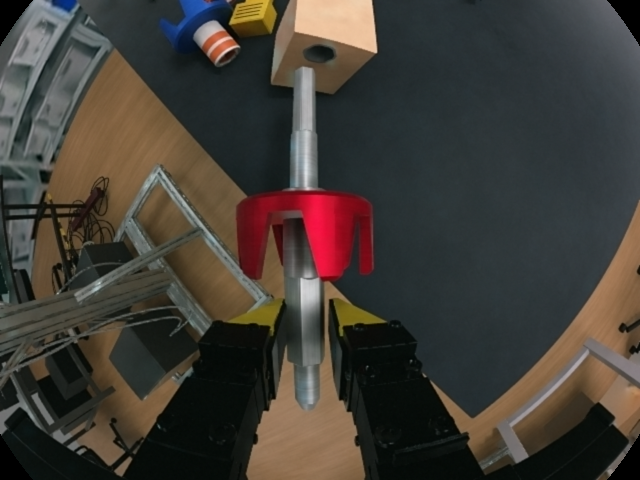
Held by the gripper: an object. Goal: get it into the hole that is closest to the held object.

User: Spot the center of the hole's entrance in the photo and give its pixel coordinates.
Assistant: (319, 54)
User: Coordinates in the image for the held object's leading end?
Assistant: (304, 71)
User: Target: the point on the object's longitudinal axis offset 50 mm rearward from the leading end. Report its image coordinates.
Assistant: (303, 159)
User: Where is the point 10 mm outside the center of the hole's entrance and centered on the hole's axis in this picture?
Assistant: (319, 68)
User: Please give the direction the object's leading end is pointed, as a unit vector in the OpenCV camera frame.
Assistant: [-0.01, -1.00, 0.02]
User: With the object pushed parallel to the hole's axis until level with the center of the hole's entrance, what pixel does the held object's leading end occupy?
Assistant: (305, 54)
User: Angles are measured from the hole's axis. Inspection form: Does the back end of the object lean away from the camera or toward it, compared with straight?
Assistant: The back end leans 6° toward the camera.
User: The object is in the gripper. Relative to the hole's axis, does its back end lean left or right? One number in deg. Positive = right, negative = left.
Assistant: 1
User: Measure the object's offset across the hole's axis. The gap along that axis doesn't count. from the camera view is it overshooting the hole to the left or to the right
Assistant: to the left
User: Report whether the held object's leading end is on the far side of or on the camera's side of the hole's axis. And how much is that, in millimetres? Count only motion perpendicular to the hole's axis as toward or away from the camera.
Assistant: far side, 0.5 mm
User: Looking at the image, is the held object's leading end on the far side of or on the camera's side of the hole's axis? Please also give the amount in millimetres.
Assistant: far side, 0.5 mm
